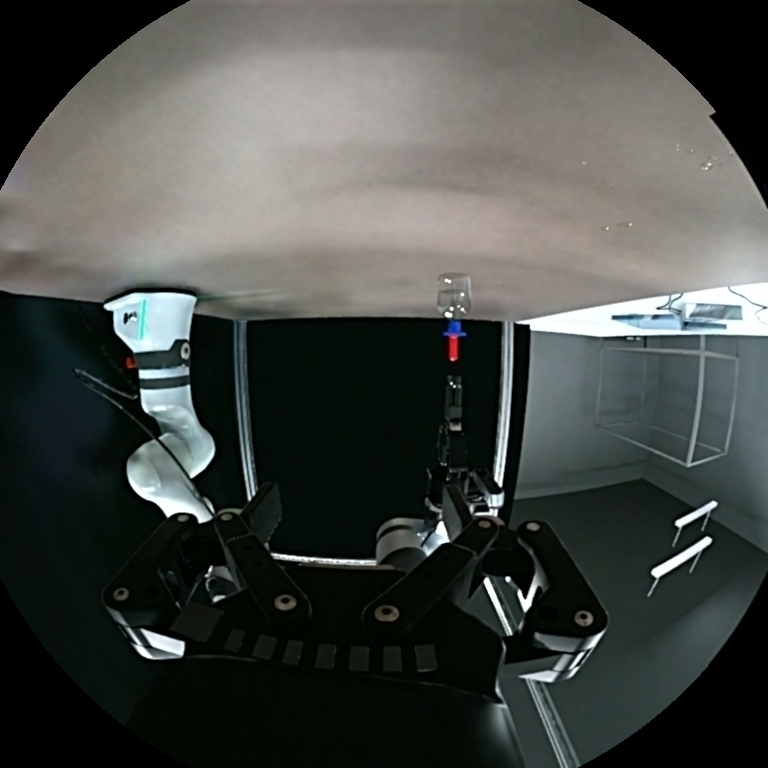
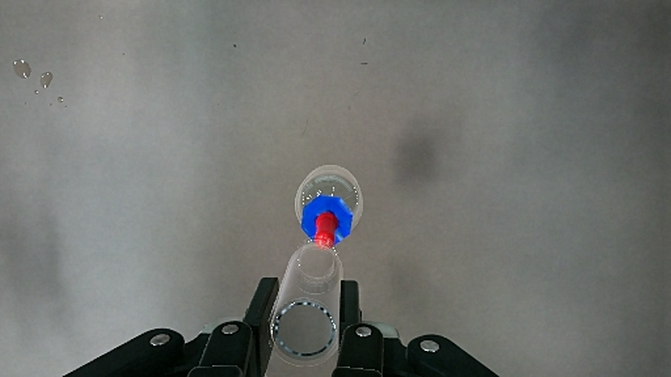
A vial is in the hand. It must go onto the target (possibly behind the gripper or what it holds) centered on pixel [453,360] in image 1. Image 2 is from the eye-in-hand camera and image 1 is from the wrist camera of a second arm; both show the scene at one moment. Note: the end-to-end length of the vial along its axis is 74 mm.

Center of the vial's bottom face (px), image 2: [317, 256]
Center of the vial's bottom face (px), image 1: [454, 376]
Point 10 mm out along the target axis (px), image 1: [453, 365]
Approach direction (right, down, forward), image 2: [0.02, -0.20, 0.98]
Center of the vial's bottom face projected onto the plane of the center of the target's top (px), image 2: [320, 239]
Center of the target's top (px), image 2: [324, 243]
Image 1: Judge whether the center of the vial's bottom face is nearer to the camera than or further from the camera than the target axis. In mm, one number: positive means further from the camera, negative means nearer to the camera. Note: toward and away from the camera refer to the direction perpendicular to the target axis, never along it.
-2
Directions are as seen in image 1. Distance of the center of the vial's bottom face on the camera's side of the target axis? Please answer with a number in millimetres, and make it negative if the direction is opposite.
+2
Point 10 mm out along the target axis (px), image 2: [323, 248]
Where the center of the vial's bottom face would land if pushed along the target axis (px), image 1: [454, 360]
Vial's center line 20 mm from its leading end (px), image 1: [454, 387]
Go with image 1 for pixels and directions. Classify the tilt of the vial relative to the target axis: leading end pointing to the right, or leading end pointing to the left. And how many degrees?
0 degrees
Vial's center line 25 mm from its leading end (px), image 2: [314, 275]
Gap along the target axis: 27 mm
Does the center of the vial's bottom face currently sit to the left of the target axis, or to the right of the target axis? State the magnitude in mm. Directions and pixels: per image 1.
3 mm right
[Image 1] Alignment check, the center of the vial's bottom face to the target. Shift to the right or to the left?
Left
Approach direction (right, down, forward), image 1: [0.01, -0.99, -0.11]
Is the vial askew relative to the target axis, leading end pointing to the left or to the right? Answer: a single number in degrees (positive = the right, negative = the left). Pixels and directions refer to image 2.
0
